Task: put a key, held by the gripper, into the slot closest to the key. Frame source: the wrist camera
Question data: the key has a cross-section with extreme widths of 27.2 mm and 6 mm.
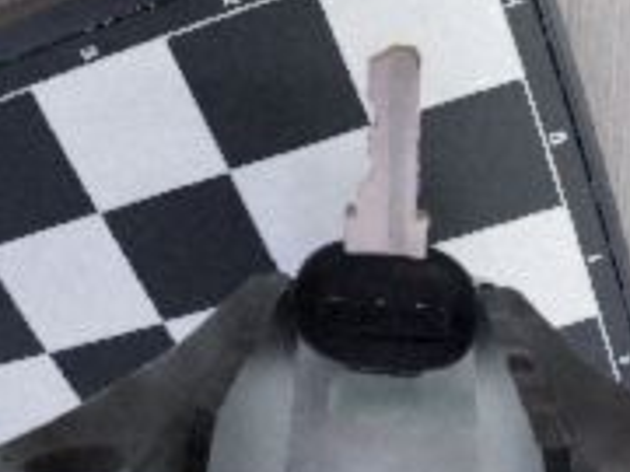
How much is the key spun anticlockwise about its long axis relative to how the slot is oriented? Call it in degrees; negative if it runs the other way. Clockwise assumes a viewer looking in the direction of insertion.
-5
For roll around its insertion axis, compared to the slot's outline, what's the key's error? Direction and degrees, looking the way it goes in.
Clockwise 5°
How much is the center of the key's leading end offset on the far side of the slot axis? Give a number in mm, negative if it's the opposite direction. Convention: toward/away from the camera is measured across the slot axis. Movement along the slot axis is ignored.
0.2
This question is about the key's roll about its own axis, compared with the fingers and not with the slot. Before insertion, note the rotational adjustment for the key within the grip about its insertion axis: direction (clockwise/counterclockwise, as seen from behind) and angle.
Counterclockwise, 5°
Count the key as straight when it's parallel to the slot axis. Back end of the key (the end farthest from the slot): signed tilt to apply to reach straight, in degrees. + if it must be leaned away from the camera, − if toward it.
-7°
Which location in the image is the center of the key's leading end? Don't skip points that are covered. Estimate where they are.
(384,362)
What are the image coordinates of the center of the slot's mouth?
(419,399)
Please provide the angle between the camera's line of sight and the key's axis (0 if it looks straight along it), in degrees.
32°
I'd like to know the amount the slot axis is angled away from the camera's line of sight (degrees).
23°
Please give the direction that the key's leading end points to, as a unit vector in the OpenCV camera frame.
[-0.01, 0.71, 0.70]
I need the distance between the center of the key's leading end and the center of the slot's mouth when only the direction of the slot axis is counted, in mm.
14.4 mm
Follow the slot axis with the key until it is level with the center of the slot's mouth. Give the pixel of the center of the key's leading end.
(385,397)
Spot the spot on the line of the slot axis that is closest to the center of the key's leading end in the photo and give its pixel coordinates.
(421,364)
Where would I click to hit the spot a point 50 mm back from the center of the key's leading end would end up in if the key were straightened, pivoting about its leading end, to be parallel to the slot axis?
(382,178)
